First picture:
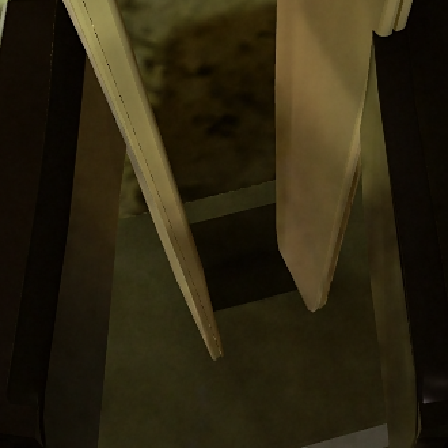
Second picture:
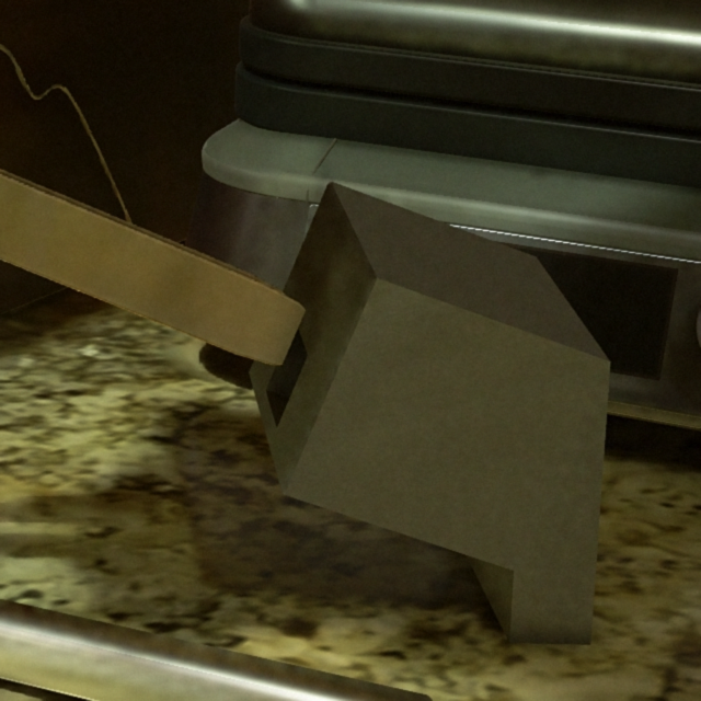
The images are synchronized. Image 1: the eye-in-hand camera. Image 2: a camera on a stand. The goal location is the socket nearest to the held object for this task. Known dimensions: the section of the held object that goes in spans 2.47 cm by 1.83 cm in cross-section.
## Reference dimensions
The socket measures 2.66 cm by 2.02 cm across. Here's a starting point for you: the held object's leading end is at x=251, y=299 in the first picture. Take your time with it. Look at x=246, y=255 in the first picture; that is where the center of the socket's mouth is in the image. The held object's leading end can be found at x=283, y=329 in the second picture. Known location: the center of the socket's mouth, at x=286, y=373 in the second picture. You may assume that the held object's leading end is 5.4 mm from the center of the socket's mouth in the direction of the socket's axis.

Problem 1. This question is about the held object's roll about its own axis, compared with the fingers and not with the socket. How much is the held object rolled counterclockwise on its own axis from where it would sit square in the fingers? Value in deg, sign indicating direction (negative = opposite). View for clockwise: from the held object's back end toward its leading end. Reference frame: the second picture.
+25

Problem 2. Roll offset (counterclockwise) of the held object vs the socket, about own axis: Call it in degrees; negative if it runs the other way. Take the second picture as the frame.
+11

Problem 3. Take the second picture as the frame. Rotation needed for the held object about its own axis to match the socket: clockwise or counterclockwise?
clockwise

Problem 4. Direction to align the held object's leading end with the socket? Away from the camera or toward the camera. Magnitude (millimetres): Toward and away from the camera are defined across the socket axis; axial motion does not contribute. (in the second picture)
away, 4.7 mm

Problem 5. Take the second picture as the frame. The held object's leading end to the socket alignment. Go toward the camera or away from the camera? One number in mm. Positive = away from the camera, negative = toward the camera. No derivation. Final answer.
+4.7

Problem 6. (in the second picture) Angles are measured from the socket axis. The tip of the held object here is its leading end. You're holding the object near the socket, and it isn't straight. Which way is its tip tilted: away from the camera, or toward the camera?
away

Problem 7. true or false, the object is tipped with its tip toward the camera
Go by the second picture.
false

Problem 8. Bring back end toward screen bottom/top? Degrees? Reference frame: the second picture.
Toward screen bottom, 3°

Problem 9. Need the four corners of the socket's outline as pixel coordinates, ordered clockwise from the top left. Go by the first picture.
x=176, y=227, x=293, y=198, x=318, y=284, x=197, y=316

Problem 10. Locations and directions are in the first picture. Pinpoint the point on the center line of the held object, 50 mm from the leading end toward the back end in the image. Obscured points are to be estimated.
x=246, y=244

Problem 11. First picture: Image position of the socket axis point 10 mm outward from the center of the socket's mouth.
x=245, y=242

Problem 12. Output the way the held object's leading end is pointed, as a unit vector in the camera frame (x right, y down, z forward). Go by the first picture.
[-0.01, 0.34, 0.94]

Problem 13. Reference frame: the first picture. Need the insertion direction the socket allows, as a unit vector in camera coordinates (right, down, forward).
[-0.02, 0.40, 0.92]

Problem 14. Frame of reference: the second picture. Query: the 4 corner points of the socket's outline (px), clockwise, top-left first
x=295, y=319, x=307, y=355, x=276, y=428, x=265, y=390

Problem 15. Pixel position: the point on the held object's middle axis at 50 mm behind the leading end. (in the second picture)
x=97, y=253

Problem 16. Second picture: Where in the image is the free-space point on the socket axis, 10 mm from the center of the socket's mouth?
x=249, y=360

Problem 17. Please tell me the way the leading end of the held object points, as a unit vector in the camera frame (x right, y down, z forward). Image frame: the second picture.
[0.89, 0.37, 0.28]

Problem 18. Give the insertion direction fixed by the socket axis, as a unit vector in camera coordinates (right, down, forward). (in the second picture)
[0.91, 0.32, 0.25]

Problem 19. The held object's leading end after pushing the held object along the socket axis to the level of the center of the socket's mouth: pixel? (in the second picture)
x=303, y=336

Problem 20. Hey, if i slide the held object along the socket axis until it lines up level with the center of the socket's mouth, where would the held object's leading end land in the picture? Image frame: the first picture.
x=251, y=305

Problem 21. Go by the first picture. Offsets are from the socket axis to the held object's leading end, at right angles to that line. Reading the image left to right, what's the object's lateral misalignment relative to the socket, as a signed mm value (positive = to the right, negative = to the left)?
+1.3 mm

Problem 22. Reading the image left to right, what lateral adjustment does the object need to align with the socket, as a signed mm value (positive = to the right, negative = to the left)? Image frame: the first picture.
-1.3 mm

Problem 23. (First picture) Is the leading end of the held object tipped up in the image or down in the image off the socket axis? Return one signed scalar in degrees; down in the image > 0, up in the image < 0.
-4
